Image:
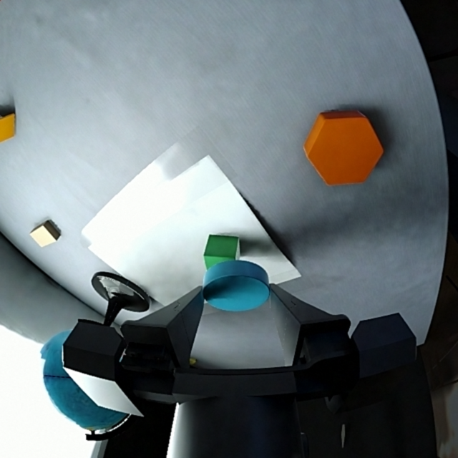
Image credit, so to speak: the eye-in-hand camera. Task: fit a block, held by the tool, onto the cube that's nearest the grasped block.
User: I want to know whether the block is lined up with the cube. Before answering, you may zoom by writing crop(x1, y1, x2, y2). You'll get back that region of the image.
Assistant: crop(170, 240, 280, 350)
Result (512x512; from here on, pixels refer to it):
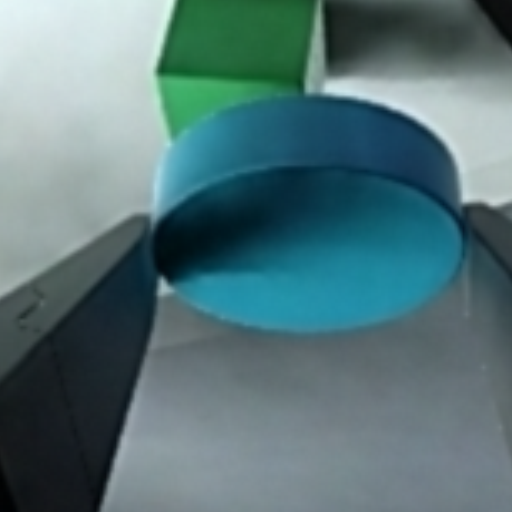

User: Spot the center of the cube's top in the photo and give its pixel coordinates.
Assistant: (234, 127)

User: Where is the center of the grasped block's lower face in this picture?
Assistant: (307, 188)

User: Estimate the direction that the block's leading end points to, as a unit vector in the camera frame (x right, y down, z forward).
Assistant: [0.02, -0.66, 0.75]

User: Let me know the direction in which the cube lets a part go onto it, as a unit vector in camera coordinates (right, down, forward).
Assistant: [0.14, -0.67, 0.73]

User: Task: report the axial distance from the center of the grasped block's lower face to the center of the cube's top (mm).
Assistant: 13.4

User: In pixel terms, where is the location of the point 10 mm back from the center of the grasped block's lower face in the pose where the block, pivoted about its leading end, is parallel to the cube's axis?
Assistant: (300, 237)

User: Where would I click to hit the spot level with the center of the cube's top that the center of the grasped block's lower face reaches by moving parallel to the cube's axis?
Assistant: (316, 127)

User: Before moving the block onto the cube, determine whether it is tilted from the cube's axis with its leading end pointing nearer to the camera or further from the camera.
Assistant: Further

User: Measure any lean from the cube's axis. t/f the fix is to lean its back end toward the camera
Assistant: false

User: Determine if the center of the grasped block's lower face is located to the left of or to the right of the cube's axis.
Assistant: Right

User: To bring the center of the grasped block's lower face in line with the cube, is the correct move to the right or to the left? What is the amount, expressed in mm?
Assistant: 14.5 mm left

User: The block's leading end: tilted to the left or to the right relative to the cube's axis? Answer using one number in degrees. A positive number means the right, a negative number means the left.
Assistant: -7

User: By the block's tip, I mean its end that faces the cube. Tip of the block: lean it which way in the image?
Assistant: Right

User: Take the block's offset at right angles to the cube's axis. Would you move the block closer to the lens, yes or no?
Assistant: No

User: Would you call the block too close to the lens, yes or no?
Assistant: Yes

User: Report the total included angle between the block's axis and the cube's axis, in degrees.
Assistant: 7
